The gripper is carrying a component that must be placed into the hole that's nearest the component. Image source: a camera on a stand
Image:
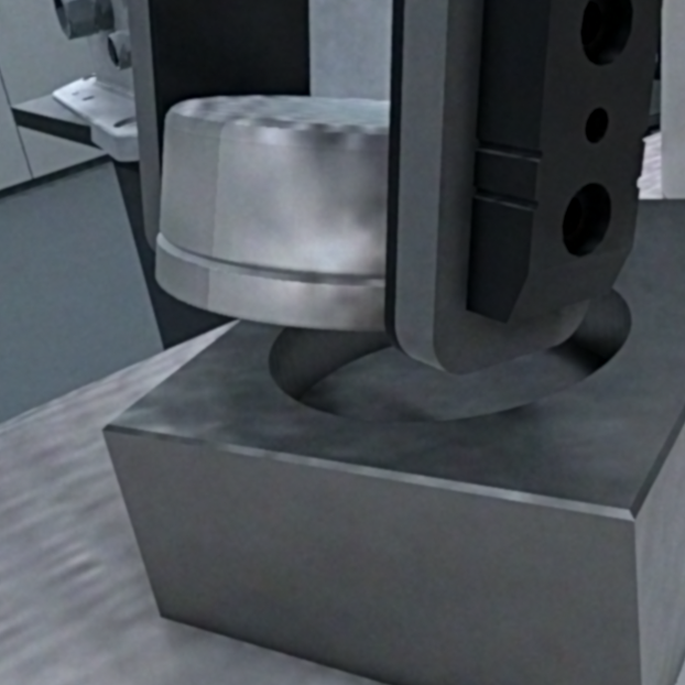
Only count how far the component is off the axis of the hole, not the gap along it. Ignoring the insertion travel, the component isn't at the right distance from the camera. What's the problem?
It's too close to the camera.
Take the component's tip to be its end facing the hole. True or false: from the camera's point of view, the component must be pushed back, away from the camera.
True
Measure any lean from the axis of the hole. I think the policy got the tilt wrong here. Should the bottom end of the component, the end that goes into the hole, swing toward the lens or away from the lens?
away
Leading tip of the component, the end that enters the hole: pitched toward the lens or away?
Toward the lens
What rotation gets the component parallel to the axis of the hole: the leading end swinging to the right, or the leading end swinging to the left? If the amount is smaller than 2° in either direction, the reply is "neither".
Right
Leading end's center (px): (334, 281)
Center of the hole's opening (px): (443, 330)
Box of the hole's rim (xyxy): [268, 260, 631, 422]
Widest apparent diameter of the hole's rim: 366 px
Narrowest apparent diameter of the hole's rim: 155 px
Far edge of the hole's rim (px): (426, 266)
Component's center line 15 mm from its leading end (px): (342, 148)
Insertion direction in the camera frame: [0.19, 0.87, 0.46]
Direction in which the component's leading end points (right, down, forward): [-0.04, 0.94, 0.34]
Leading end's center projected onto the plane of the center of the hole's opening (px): (352, 381)
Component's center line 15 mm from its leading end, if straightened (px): (311, 154)
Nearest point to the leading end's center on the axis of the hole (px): (430, 233)
